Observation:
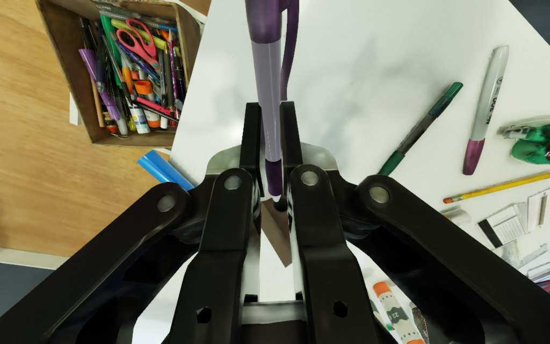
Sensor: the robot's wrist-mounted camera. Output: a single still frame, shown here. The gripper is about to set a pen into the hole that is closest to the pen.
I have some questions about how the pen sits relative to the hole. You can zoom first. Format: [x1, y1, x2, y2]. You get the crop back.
[230, 140, 330, 240]
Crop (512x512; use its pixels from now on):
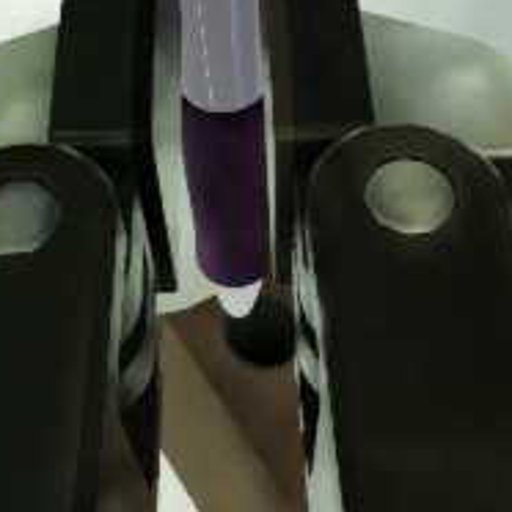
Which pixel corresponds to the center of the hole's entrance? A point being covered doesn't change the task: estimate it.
[264, 332]
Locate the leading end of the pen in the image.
[238, 306]
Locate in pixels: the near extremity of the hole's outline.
[255, 365]
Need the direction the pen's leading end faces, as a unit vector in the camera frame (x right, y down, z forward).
[0.04, 0.62, 0.79]
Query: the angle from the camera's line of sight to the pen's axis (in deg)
29
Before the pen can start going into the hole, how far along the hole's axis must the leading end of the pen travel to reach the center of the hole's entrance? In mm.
3 mm
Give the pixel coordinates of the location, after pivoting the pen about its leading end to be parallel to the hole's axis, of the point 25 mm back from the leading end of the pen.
[261, 216]
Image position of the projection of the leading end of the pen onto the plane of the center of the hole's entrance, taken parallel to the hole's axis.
[236, 314]
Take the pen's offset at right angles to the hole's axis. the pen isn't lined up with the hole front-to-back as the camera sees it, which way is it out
back, away from the camera
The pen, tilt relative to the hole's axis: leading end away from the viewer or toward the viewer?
Away
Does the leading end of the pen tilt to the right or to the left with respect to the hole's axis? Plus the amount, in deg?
9° right
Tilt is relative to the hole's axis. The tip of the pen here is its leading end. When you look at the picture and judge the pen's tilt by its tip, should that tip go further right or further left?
The tip should go further left.
